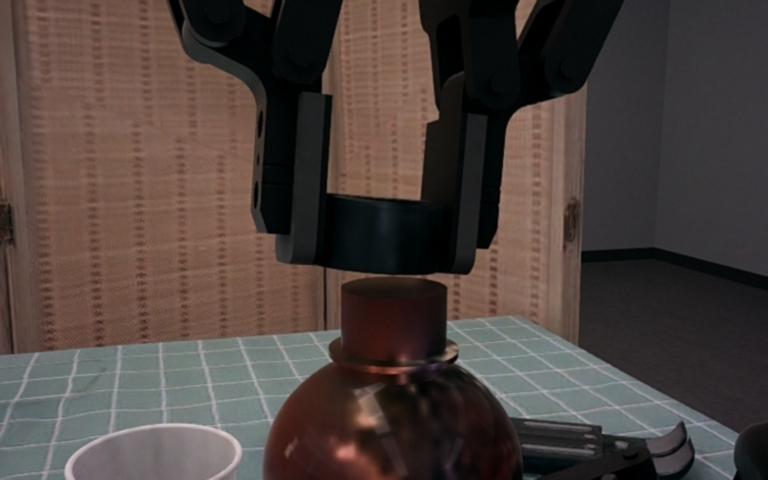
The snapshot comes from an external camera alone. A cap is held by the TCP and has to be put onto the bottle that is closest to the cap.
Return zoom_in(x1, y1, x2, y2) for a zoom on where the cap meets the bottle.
zoom_in(280, 150, 520, 390)
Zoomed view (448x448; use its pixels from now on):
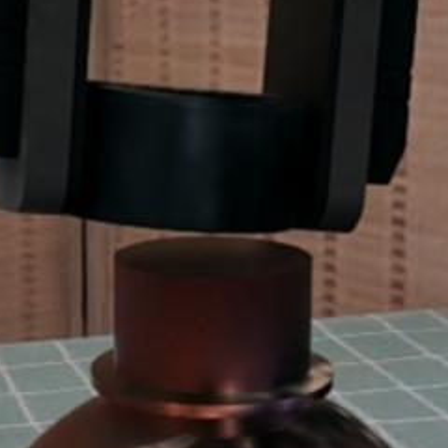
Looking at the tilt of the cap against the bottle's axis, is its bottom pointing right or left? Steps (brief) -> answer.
Bottom at [173, 217]
10 mm back along its center line: [179, 139]
If it were straight, that would be at [173, 139]
The difference has a component of 6.0 px right
At about 7.93 px/mm, that's 6.0 / 7.93 = 0.8 mm
Its upper end leans asin(0.8 / 10) = 5° that way, so its bottom points left
So: left
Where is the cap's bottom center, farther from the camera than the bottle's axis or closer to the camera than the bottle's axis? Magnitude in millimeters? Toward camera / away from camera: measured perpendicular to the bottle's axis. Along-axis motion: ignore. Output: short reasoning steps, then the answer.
Bottom at [173, 217], bottle at [213, 255]
Gap along the axis ≈ 4.4 mm
Pushed straight on, it lands at [173, 251]
Its miss has a component of 3.5 px farther from the camera
Scale that way ≈ 1.72 px/mm
Offset = 3.5 / 1.72 = 2.0 mm
So: farther, 2.0 mm
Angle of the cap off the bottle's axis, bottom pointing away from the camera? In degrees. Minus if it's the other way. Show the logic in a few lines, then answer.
Bottom at [173, 217]
10 mm back along its center line: [179, 139]
If it were straight, that would be at [173, 139]
The difference has a component of 1.0 px farther from the camera
At about 1.12 px/mm, that's 1.0 / 1.12 = 0.9 mm
Its upper end leans asin(0.9 / 10) = 5° that way, so its bottom points closer to the camera
So: -5
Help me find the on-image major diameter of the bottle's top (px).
198 px
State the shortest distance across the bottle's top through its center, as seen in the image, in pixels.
44 px
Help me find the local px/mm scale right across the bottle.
7.9
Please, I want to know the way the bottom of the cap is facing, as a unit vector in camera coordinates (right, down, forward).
[-0.08, 0.99, 0.07]
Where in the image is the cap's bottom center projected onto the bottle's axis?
[213, 221]
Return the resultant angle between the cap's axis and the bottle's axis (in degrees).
7°
